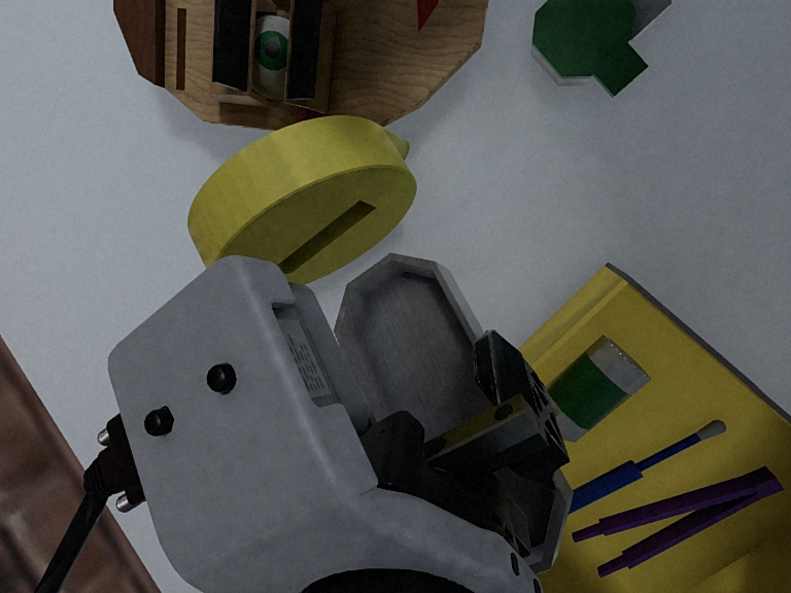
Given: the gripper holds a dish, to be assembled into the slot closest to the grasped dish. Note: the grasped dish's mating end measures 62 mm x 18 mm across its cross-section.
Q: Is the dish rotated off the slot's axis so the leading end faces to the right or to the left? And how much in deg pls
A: right, 4 deg

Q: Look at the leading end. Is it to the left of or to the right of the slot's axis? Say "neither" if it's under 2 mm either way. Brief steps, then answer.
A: Leading end at (377, 272), slot at (322, 240)
Gap along the axis ≈ 31.1 mm
Pushed straight in, it lands at (348, 222)
Its miss has a component of 31.7 px to the right
Scale that way ≈ 1.92 px/mm
Offset = 31.7 / 1.92 = 16.5 mm
Final answer: right

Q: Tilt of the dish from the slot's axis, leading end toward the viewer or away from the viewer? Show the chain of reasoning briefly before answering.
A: If it were straight, the dish would be seen about 75° from end-on
It's seen about 64° from end-on
Its back end leans 75 - 64 = 11° toward the viewer, so its leading end points away from the viewer
Final answer: away
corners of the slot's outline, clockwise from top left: (267, 272), (359, 200), (376, 207), (289, 274)
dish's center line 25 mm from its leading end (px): (397, 314)
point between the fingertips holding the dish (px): (427, 371)
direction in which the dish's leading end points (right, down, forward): [-0.40, -0.83, 0.38]
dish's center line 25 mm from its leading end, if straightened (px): (401, 315)
